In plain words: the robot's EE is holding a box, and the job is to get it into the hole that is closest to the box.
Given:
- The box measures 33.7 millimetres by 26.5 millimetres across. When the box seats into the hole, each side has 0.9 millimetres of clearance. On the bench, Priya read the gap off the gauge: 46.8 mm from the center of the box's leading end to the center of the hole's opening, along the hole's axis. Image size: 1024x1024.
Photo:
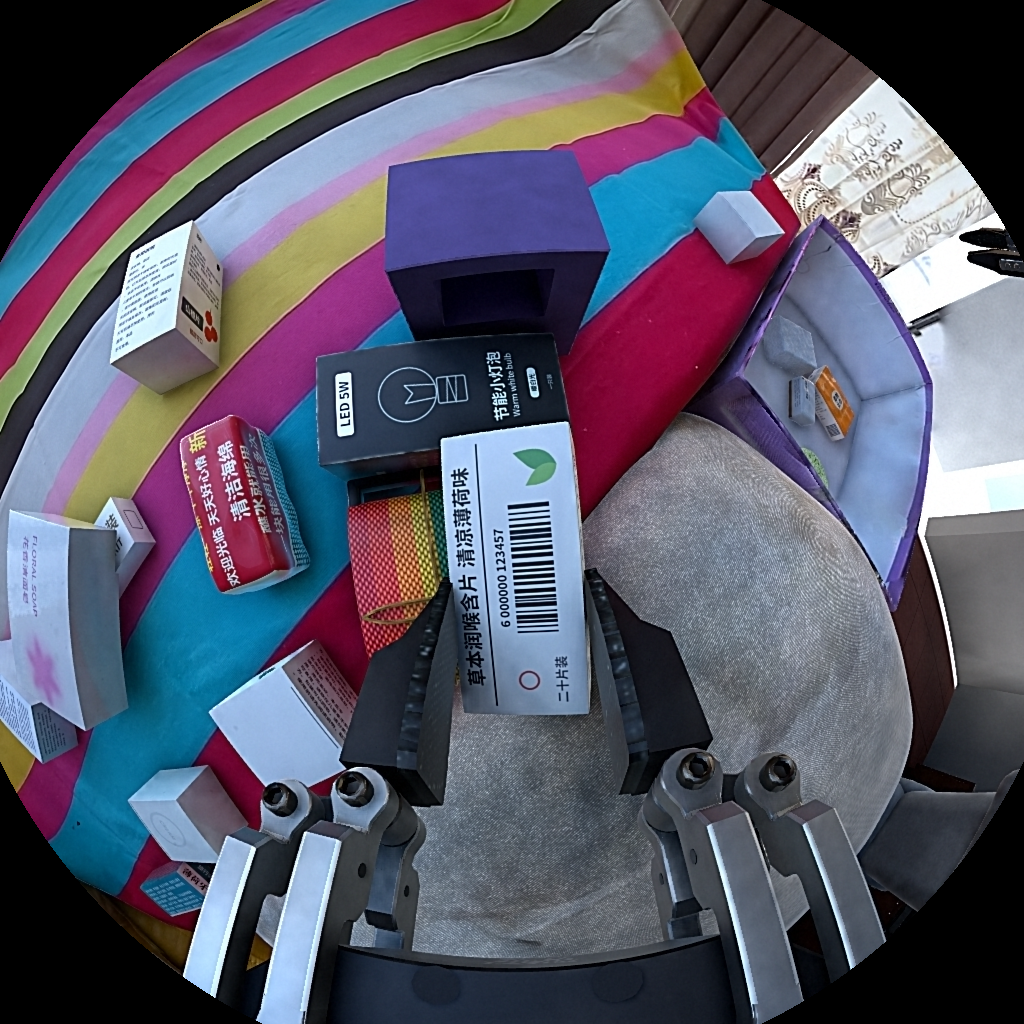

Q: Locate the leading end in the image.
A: (512, 439)

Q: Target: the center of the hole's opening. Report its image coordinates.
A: (494, 298)

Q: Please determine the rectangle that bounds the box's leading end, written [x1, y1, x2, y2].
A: [439, 419, 574, 455]

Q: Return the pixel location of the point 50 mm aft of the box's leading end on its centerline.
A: (526, 619)

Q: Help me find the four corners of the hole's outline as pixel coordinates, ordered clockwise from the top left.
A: (431, 280), (555, 268), (545, 316), (443, 327)

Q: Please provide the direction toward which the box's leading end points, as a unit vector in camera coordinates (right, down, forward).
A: [-0.08, -0.99, 0.06]

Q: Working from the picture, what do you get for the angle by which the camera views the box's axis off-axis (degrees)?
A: 76°

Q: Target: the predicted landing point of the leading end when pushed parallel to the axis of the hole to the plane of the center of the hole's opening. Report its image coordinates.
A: (492, 299)

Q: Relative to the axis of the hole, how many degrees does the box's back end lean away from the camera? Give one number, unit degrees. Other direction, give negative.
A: -1

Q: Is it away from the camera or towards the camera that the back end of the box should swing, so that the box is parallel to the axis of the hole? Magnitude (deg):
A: Away, 1°

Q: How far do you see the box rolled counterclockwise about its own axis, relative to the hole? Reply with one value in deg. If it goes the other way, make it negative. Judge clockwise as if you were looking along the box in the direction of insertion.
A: 14

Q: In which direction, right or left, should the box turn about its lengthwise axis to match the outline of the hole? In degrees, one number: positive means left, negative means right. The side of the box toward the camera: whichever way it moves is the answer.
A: -14

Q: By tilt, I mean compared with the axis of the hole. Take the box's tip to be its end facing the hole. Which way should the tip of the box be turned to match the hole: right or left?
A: Left

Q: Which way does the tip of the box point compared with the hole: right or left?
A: Right

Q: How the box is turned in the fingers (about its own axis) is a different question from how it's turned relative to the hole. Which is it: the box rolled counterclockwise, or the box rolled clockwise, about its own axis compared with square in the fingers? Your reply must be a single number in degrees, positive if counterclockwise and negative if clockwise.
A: 9

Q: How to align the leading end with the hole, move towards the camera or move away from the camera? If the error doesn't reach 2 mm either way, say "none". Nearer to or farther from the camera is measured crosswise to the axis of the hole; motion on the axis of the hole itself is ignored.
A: none
